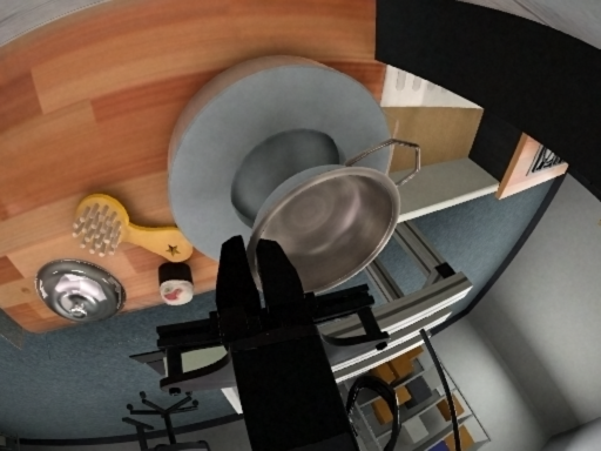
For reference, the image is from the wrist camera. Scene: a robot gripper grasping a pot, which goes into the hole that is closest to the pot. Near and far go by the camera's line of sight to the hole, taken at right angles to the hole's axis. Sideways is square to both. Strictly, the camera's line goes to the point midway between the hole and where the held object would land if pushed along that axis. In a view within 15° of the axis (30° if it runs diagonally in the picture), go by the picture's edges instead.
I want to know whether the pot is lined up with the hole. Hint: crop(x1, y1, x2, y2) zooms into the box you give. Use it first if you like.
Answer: crop(180, 80, 420, 320)
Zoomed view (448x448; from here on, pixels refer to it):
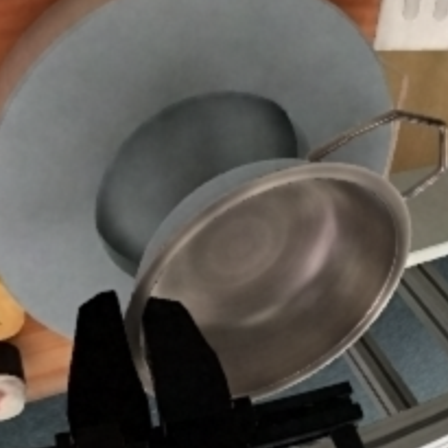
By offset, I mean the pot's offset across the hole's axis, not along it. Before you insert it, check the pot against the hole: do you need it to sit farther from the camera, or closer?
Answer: Closer
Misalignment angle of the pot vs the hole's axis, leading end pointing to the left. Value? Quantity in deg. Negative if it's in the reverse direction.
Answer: 1
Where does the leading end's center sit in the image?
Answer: (239, 245)
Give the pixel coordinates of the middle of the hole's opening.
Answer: (210, 199)
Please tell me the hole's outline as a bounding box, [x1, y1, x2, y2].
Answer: [95, 91, 311, 287]
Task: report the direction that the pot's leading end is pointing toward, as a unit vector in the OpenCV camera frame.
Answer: [-0.39, -0.64, 0.66]
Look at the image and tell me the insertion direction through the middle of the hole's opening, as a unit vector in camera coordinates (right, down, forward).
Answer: [-0.38, -0.65, 0.66]
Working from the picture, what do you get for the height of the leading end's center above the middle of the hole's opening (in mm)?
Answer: 13.9 mm
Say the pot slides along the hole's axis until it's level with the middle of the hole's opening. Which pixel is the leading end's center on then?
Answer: (223, 221)
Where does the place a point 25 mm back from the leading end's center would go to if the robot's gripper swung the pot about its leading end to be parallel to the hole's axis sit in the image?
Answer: (272, 297)
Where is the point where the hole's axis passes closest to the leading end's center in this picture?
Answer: (226, 224)
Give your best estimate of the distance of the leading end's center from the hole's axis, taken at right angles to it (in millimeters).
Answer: 11.4 mm
